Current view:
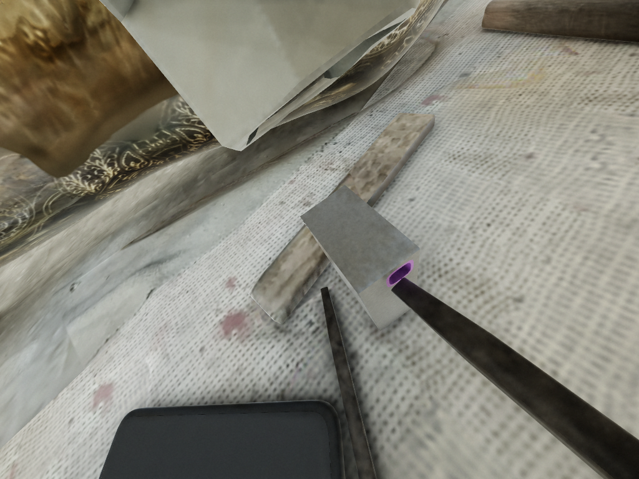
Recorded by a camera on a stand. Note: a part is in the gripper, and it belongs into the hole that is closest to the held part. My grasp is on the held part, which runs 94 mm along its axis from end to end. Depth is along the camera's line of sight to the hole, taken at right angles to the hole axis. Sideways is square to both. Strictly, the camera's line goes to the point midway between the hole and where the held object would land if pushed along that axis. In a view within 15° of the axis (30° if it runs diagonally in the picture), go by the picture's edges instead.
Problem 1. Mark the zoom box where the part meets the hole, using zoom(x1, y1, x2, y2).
zoom(340, 230, 480, 370)
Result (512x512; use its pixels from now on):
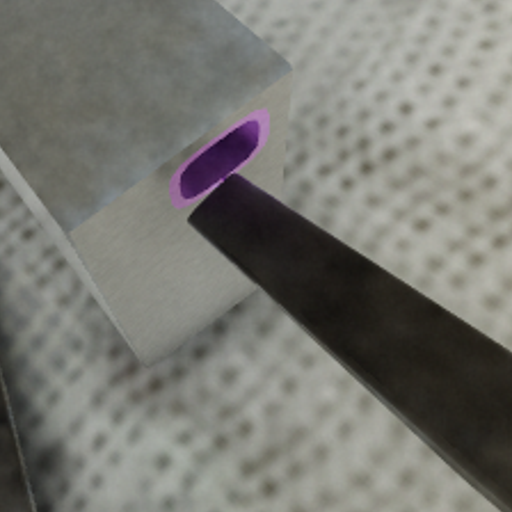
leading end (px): (211, 197)
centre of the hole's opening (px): (220, 160)
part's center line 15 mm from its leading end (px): (360, 314)
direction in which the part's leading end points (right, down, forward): [-0.56, -0.49, 0.67]
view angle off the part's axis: 71.3 degrees
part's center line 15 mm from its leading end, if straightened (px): (340, 334)
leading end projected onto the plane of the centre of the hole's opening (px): (192, 176)
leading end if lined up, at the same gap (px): (239, 181)
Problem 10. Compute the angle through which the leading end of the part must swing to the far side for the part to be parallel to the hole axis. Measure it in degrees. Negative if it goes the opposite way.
-2.6
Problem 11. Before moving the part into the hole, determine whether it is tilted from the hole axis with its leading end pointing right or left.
left
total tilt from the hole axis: 9.3 degrees
